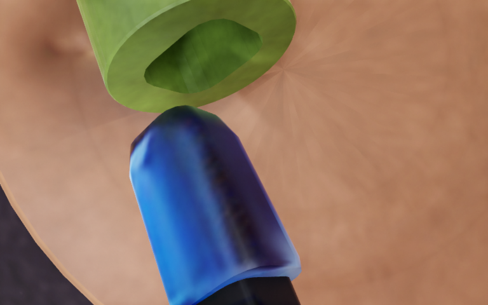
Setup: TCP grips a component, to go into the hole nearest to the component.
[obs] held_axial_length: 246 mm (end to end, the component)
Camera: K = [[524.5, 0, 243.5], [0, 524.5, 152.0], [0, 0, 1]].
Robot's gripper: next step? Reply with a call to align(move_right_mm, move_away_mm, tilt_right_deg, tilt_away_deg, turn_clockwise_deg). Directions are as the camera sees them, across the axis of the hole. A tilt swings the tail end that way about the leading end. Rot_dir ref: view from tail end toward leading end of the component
align(13.6, 0.4, -2, 10, 0)
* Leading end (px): [174, 130]
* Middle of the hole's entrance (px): [204, 59]
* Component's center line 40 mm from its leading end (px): [235, 279]
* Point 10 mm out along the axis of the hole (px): [218, 92]
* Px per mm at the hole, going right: 3.9
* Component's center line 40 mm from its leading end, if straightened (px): [233, 287]
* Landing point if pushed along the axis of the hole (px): [154, 78]
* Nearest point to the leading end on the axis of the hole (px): [226, 111]
